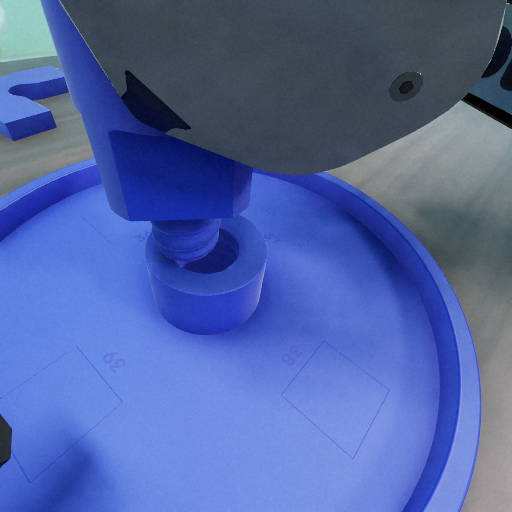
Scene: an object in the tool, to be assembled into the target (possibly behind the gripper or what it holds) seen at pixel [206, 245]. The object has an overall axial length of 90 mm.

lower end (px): (187, 245)
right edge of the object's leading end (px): (212, 244)
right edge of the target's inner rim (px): (242, 244)
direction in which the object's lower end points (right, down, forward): [-0.09, 0.69, 0.72]
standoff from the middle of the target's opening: 1.7 mm
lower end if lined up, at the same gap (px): (206, 242)
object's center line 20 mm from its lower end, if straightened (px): (183, 198)
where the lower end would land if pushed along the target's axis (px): (187, 249)
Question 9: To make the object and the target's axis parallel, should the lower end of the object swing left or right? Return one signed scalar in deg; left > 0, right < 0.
0
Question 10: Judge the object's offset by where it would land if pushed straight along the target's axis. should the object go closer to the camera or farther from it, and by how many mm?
farther from the camera, 1.2 mm
